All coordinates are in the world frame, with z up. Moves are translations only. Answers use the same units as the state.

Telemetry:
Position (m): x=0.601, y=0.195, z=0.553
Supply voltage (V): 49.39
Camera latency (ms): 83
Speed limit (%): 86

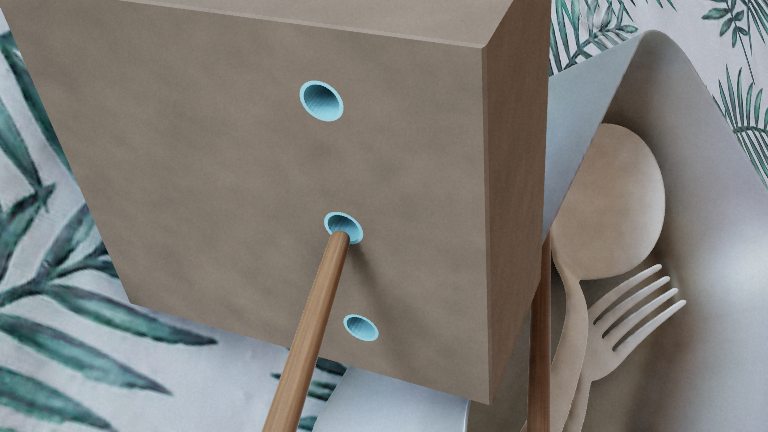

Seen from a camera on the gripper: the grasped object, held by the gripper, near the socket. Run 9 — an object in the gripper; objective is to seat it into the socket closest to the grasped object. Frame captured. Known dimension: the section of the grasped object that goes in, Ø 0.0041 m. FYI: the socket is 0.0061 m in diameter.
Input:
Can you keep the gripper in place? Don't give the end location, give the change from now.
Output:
x=0.000, y=0.000, z=0.000
